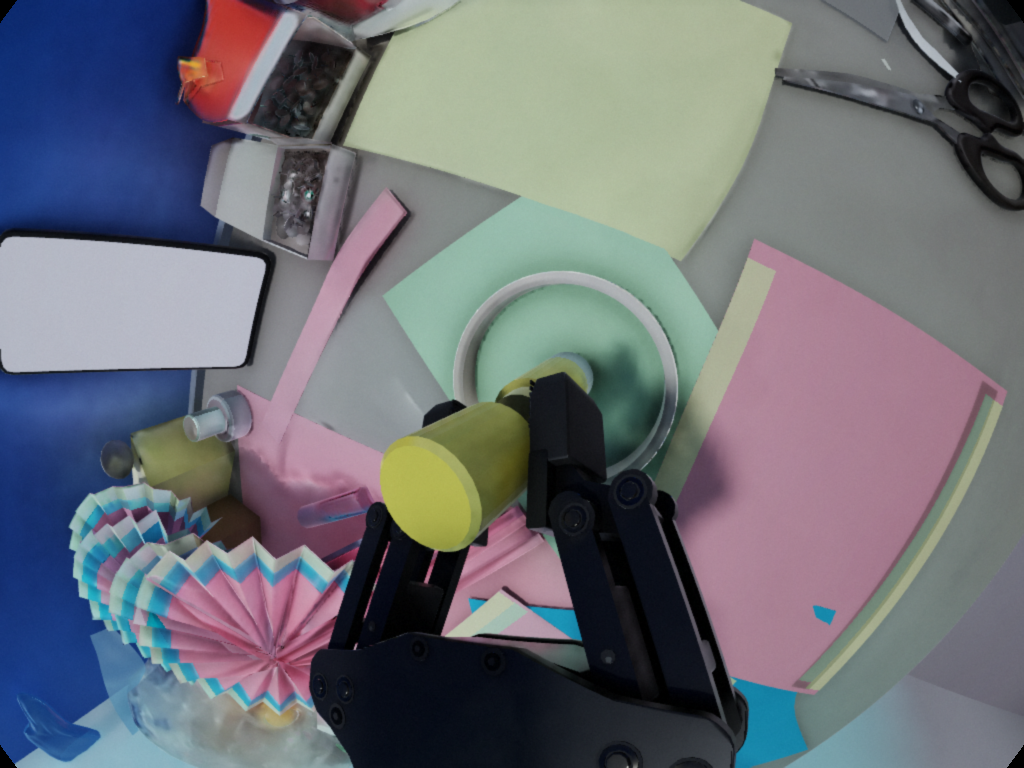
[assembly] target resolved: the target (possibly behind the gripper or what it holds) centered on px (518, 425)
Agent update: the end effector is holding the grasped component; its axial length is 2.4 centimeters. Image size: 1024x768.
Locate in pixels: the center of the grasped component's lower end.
(494, 450)

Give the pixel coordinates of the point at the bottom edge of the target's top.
(518, 456)

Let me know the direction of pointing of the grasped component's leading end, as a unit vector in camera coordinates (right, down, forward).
[0.45, -0.20, 0.87]

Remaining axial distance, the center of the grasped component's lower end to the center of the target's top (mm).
21.9 mm

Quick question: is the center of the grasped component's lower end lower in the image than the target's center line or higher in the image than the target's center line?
higher

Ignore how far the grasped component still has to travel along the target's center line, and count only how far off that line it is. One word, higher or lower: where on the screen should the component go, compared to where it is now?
lower

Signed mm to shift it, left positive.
1.6 mm

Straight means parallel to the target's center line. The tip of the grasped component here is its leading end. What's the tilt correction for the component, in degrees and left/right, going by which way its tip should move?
8.5° left

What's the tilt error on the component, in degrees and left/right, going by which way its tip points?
8.5° right
